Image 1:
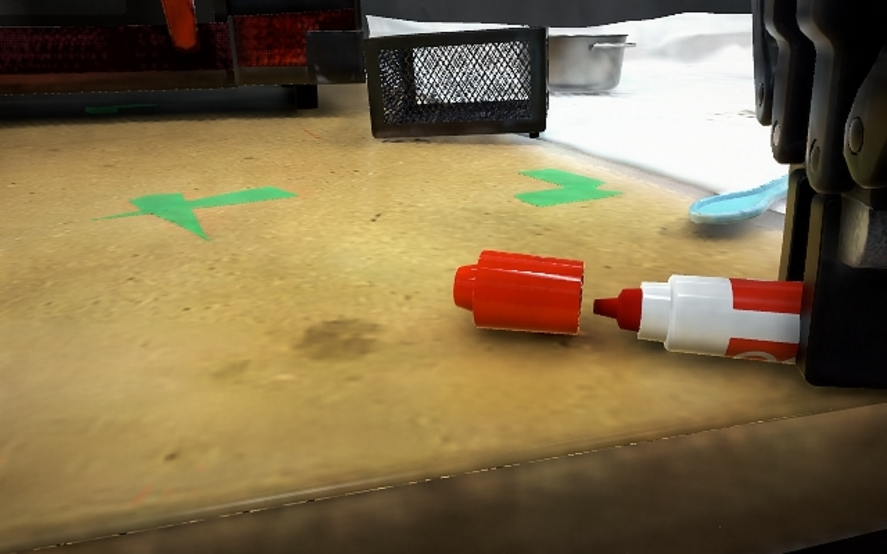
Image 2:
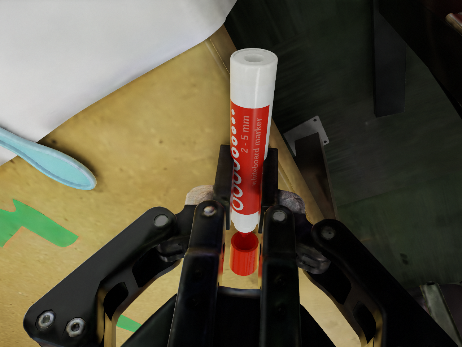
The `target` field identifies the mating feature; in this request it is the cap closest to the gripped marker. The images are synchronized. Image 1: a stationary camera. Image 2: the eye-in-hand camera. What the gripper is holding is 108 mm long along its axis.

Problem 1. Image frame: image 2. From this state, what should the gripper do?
Move the gripped marker 2 mm to the near side. Then push it straight in.
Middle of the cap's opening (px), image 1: [581, 298]
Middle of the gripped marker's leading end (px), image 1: [593, 306]
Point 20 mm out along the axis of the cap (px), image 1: [675, 306]
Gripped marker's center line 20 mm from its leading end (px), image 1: [688, 314]
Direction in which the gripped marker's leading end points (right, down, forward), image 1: [-0.97, -0.07, 0.23]
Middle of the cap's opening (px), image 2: [244, 240]
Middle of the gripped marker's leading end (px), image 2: [244, 235]
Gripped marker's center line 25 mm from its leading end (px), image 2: [246, 205]
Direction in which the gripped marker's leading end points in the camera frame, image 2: [-0.01, 0.76, 0.66]
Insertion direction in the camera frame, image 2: [-0.02, 0.76, 0.65]
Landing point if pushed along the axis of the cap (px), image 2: [244, 238]
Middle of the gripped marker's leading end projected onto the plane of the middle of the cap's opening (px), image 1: [580, 305]
